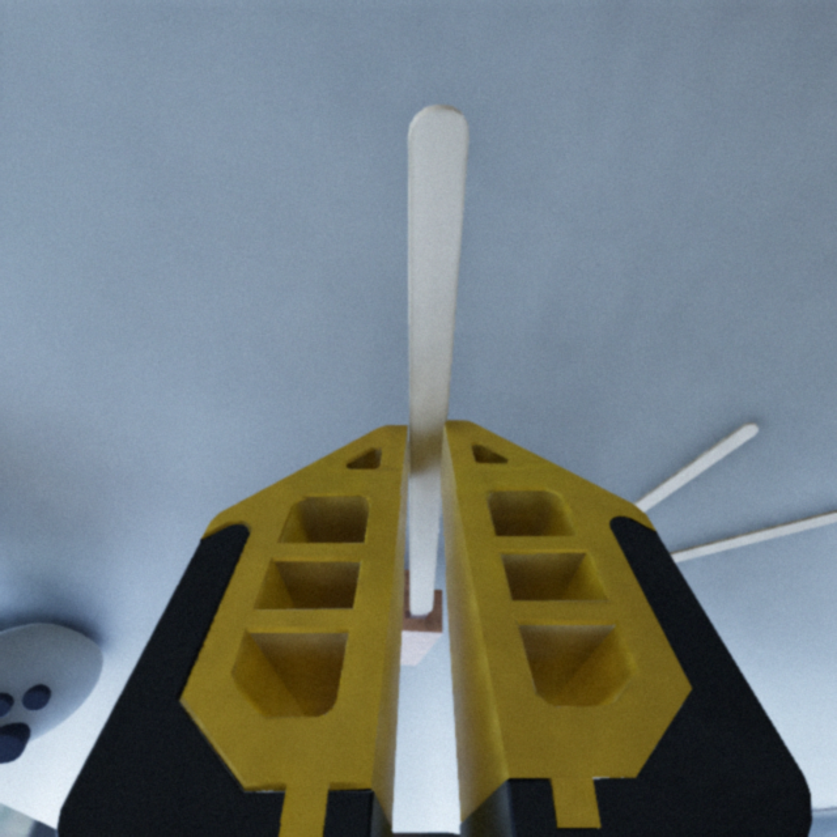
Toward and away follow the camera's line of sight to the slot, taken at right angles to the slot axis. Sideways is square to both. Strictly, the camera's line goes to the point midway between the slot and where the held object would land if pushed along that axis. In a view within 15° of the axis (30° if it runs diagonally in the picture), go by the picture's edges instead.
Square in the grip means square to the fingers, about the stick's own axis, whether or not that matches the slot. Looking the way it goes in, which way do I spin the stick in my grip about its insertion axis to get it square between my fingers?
Clockwise

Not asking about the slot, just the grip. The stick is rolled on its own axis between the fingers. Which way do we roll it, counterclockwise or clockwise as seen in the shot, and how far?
Clockwise, 9°

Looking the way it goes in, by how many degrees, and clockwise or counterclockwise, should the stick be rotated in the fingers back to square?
It should be rotated 9° clockwise back to square.

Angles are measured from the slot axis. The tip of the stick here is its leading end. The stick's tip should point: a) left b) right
a

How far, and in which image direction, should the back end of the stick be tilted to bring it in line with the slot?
10° to the right

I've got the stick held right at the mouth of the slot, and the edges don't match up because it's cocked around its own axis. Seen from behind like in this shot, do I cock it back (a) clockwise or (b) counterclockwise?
a

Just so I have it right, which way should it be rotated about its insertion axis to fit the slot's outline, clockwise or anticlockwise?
Clockwise
